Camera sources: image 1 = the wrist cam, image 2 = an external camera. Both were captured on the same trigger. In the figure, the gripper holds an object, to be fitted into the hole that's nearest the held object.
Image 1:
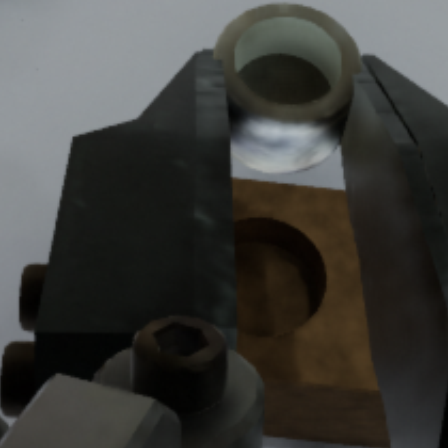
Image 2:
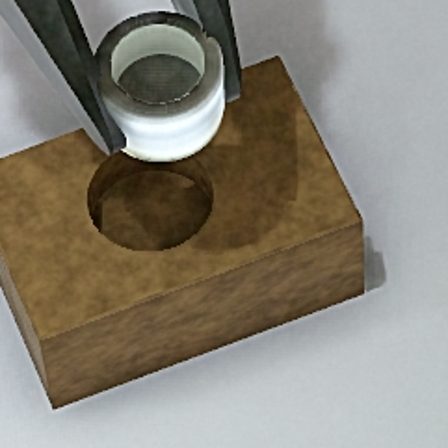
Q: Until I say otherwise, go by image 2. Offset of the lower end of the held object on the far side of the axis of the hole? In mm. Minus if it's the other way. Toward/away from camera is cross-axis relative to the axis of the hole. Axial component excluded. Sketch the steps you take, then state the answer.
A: Image 2: bottom at [162, 115], hole at [150, 196]
Image 1: bottom at [277, 122], hole at [261, 275]
Let g be the gap along the axis, d the offset away from image 2's camera, and s the offset to the right in image 2
s ≈ 2.7 mm
In image 2 it looks 9.3 mm out along the axis: 0.5 g + 0.86 d - 0.01 s = 9.3
In image 1 it looks 16.1 mm out along the axis: 0.43 g - 0.89 d + 0.13 s = 16.1
Solving: g = 26.8 mm, d = -4.7 mm
Answer: -4.7
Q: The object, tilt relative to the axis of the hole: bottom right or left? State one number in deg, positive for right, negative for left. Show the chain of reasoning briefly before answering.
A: Bottom at [162, 115]
10 mm back along its center line: [158, 71]
If it were straight, that would be at [156, 70]
The difference has a component of 1.2 px right
At about 8.7 px/mm, that's 1.2 / 8.7 = 0.1 mm
Its rear end leans asin(0.1 / 10) = 1° that way, so its bottom points left
Answer: -1
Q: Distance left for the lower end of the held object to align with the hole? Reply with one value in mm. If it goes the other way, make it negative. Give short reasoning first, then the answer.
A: Bottom at [162, 115], hole at [150, 196]
Gap along the axis ≈ 26.7 mm
Pushed straight in, it lands at [175, 226]
Its miss has a component of 21.4 px right
Scale that way ≈ 7.98 px/mm
Offset = 21.4 / 7.98 = 2.7 mm
Answer: 2.7
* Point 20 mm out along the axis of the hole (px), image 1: [279, 197]
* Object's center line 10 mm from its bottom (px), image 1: [286, 69]
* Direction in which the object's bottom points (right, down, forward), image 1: [-0.06, 0.54, 0.84]
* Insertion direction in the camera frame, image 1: [-0.07, 0.53, 0.85]
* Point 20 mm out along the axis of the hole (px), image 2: [139, 114]
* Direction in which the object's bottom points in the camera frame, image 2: [0.15, 0.51, 0.85]
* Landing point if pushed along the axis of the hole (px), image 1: [254, 235]
